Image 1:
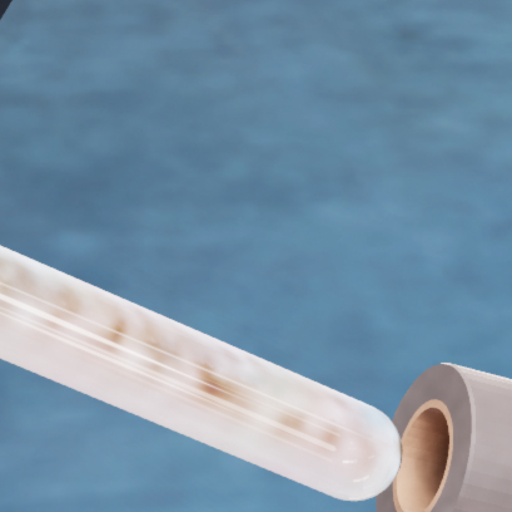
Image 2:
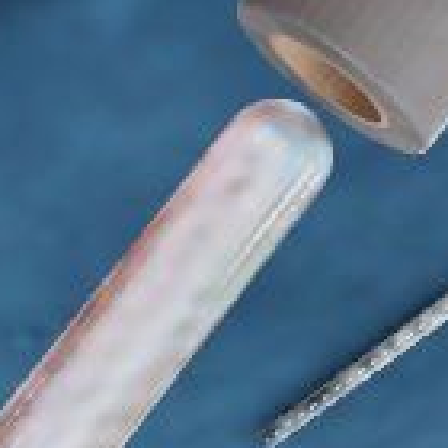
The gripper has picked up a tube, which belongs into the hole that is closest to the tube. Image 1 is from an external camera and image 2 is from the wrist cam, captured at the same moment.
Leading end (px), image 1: (394, 469)
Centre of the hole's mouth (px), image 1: (422, 461)
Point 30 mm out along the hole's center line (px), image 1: (248, 418)
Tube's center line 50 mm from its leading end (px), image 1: (112, 349)
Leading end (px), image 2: (309, 113)
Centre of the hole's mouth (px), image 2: (328, 81)
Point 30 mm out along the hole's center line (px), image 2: (191, 259)
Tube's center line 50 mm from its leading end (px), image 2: (80, 405)
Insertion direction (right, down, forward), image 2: [0.61, -0.79, -0.03]
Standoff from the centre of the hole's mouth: 4 mm
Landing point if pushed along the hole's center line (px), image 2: (329, 86)
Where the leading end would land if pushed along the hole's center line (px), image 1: (419, 475)

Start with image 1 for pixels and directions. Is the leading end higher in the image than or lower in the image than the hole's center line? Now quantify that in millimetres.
Lower, 2 mm

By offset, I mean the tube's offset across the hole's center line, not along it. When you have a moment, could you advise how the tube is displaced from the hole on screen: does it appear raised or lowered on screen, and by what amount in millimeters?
Lowered, 2 mm

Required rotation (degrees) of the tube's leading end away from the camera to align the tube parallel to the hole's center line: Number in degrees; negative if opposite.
0

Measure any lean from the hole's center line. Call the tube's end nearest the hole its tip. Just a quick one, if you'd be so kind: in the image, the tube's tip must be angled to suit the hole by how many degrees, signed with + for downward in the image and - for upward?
-8°

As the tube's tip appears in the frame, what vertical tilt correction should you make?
Tip tilted up
